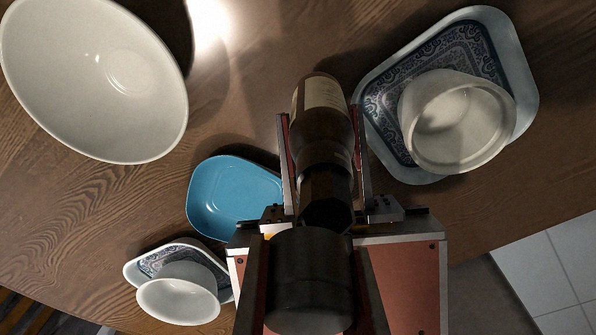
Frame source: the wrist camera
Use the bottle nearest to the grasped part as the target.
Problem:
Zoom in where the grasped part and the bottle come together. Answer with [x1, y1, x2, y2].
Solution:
[190, 85, 440, 335]
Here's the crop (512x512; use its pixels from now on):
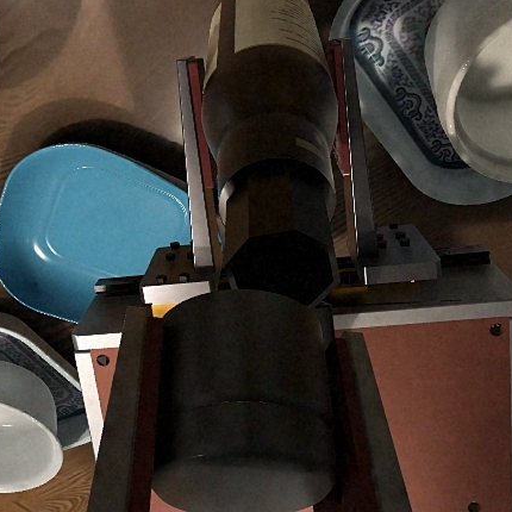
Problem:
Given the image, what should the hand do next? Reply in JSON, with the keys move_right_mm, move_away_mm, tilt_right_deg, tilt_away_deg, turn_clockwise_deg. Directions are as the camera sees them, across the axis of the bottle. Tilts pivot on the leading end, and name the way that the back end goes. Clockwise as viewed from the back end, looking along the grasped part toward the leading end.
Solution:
{"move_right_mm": 9.5, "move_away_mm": 3.1, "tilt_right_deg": -1, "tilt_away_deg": -10, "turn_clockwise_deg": 0}
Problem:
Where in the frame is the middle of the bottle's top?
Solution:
(282, 274)
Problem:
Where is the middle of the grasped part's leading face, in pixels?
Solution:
(238, 336)
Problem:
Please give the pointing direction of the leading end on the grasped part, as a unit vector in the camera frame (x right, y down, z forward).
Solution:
[0.00, -0.70, 0.72]
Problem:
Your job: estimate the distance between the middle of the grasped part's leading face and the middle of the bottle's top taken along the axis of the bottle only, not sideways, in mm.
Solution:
19.5 mm
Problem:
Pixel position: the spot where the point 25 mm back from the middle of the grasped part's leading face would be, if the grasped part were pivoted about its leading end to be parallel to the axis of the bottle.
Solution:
(238, 464)
